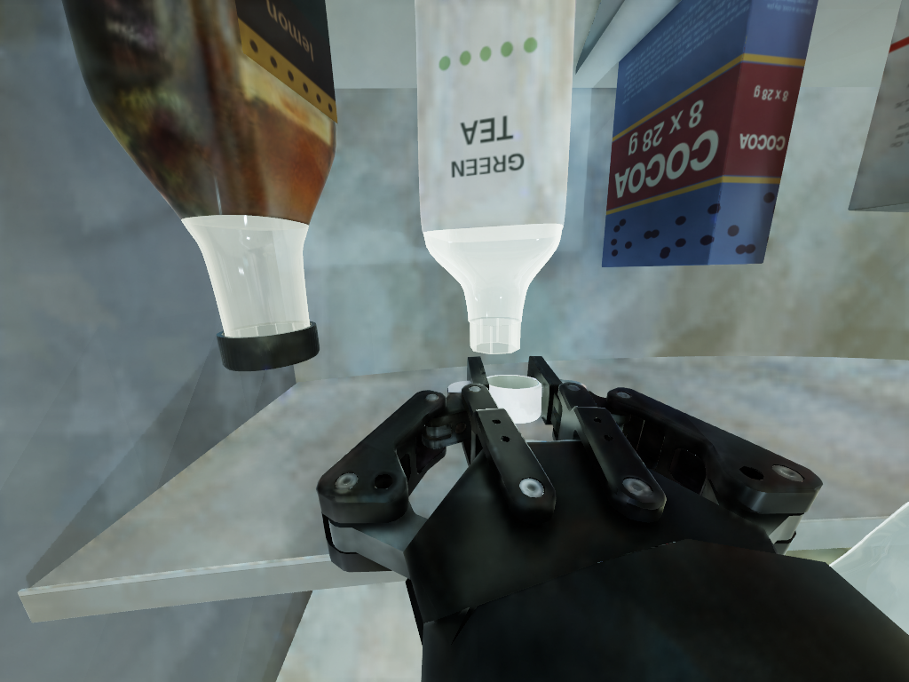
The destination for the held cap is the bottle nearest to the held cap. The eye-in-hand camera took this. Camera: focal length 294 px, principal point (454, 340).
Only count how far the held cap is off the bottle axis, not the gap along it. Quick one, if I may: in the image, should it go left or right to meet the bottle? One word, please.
left
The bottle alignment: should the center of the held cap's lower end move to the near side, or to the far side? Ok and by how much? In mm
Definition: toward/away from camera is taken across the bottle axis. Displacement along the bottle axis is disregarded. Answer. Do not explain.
1 mm to the far side
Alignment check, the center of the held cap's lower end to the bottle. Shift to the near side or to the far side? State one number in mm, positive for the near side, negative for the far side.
-1
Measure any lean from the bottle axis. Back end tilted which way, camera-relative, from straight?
Toward the camera.
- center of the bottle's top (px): (494, 347)
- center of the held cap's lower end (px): (511, 381)
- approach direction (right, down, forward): [-0.02, -0.97, -0.23]
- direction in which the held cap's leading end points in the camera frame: [-0.01, -0.99, -0.12]
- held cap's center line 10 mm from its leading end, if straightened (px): (510, 399)
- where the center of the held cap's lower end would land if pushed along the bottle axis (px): (512, 348)
